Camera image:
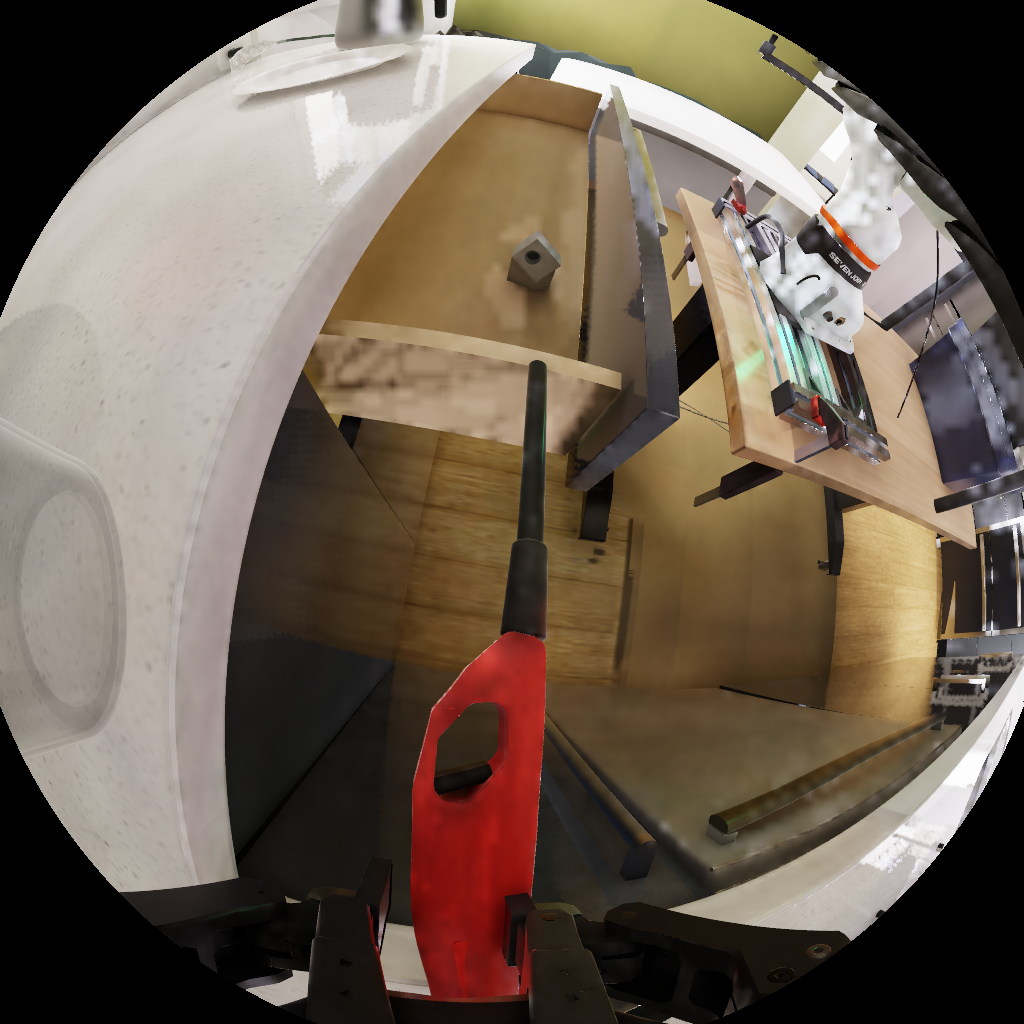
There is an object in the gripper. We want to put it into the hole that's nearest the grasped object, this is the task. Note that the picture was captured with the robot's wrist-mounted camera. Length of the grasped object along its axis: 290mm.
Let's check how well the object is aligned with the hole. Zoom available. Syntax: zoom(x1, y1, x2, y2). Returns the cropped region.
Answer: zoom(430, 220, 650, 440)
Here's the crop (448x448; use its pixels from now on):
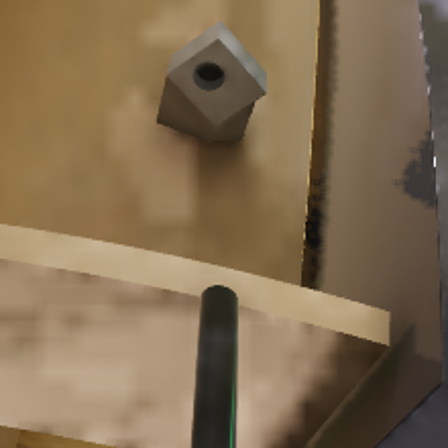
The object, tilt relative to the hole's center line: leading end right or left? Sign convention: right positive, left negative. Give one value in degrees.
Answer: 0
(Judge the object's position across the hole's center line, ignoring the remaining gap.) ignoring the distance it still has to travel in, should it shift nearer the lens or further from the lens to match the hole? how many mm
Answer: nearer the lens, 2.0 mm
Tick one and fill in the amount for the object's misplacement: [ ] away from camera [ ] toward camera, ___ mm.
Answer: Away from camera, 2.0 mm
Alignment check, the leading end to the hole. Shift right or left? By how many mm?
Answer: 9.9 mm left
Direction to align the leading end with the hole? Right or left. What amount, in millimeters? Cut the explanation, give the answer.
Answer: 9.9 mm left
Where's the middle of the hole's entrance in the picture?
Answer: (208, 76)
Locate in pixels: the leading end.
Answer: (219, 299)
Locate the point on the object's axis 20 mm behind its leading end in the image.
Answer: (216, 348)
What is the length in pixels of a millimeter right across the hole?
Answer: 2.4
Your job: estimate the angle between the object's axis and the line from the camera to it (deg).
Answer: 37
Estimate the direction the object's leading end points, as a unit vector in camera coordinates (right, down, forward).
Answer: [0.08, -0.86, 0.51]
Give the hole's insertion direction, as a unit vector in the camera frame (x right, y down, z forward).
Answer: [0.08, -0.85, 0.52]
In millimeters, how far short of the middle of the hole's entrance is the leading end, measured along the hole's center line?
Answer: Hard to tell from this far: roughly 158 to 194 mm. A closer look would settle it.
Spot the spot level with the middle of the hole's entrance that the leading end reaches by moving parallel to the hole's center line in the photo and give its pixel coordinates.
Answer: (231, 82)
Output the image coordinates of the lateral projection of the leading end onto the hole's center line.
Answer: (181, 289)
